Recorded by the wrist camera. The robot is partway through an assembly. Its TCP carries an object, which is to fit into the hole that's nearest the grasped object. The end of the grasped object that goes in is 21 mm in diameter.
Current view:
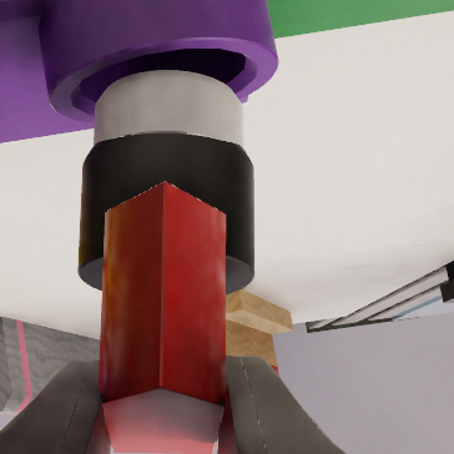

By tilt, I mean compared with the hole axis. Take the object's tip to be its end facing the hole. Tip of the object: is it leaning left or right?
Right.

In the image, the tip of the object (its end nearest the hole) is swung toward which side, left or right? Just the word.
right

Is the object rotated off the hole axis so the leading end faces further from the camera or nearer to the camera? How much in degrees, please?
Further, 8°

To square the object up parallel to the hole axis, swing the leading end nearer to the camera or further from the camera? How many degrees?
Nearer, 8°

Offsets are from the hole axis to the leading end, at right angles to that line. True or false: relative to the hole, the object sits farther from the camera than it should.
False

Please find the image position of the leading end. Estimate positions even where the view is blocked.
(169, 99)

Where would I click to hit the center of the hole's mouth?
(164, 85)

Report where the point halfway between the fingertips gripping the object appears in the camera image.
(164, 329)

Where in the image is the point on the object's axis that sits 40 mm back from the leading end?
(164, 377)

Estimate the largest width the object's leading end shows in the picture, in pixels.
144 px

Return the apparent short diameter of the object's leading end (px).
63 px

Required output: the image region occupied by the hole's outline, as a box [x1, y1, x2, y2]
[74, 50, 254, 116]

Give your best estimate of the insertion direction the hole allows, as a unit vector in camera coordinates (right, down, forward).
[-0.17, -0.96, 0.21]

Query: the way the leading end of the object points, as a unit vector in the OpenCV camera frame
[0.01, -0.94, 0.33]

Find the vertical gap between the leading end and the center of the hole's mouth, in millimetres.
4 mm

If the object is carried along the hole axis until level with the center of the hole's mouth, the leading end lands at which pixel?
(165, 75)

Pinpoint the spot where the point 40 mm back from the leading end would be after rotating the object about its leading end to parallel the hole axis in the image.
(218, 378)
